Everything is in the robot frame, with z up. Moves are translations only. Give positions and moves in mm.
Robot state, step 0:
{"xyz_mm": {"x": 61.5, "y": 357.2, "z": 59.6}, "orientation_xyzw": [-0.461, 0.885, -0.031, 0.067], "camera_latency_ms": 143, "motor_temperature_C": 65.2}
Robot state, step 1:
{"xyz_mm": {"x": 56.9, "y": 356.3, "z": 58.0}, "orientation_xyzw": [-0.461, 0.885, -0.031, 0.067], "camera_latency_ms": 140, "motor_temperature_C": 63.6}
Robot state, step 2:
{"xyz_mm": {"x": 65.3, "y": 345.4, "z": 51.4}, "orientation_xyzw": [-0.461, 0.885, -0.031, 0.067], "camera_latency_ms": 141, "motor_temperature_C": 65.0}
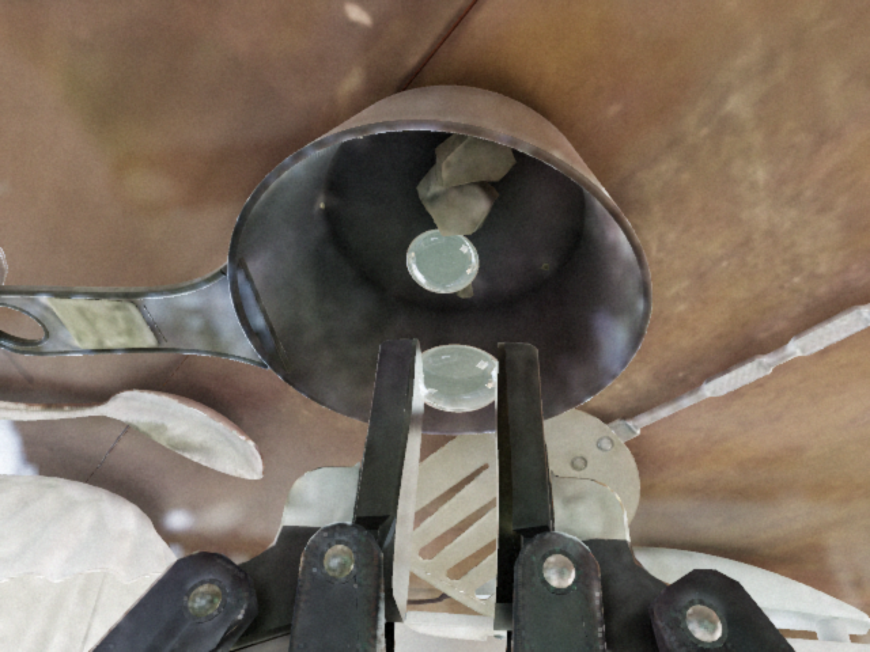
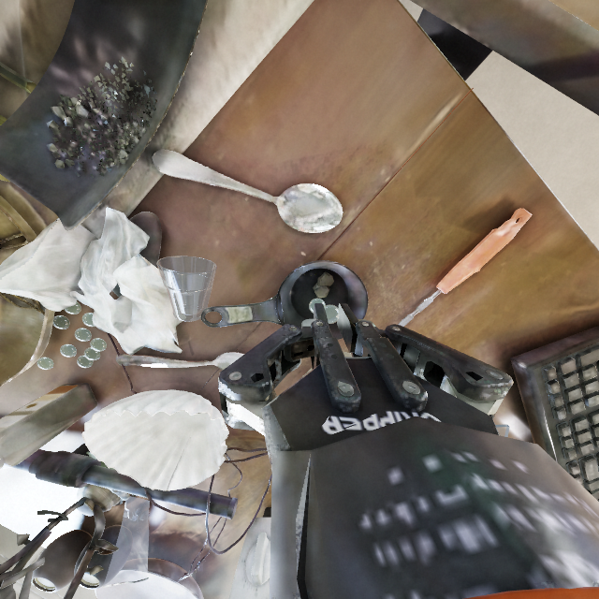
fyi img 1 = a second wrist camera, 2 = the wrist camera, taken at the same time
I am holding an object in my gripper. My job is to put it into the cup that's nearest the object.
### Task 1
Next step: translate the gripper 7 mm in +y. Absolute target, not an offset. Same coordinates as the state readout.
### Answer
{"x": 65.3, "y": 352.4, "z": 51.4}
